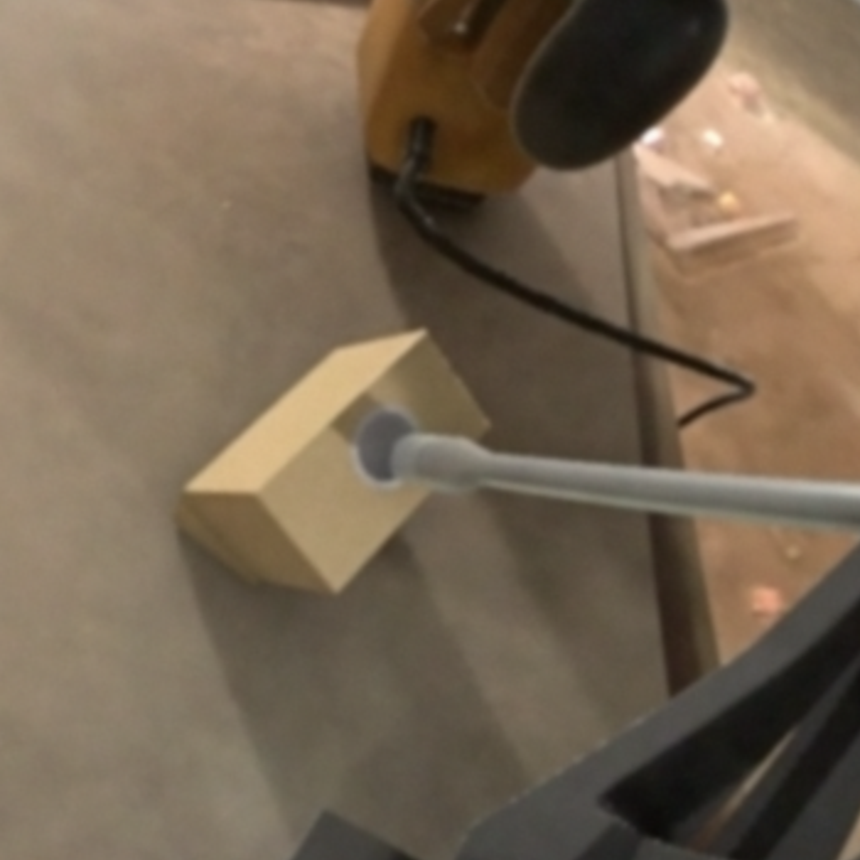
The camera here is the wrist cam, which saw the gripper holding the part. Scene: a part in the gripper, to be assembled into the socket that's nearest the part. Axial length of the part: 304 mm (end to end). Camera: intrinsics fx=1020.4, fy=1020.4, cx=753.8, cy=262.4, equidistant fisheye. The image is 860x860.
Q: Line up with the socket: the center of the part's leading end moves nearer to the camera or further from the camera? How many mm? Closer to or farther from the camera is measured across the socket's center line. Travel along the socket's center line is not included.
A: Nearer, 6 mm

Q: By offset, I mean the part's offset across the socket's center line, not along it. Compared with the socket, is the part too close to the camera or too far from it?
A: Too far

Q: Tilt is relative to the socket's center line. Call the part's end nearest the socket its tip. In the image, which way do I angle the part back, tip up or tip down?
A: Tip down

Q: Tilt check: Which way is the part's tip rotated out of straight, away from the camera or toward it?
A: The tip is rotated 9° away from the camera.

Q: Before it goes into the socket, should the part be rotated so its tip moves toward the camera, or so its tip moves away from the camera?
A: It should be rotated so its tip moves toward the camera.
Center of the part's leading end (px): (411, 458)
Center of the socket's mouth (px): (387, 446)
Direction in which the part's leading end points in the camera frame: [-0.68, 0.13, 0.72]
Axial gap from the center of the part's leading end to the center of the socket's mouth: 2 mm
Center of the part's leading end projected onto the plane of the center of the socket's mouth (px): (407, 459)
